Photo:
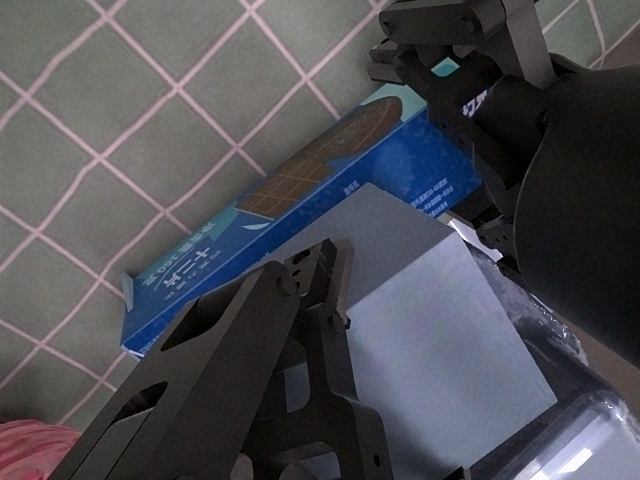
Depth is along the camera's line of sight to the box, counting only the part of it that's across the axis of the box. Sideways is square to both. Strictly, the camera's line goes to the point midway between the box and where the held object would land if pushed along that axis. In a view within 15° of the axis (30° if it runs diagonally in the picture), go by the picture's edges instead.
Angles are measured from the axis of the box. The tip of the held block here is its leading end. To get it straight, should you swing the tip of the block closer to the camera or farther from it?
closer
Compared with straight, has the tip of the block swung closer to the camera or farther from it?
farther
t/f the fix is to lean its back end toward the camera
false
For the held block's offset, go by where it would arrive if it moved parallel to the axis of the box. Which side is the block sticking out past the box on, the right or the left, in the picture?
left
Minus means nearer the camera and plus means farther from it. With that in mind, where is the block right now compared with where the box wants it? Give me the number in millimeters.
+14.6 mm
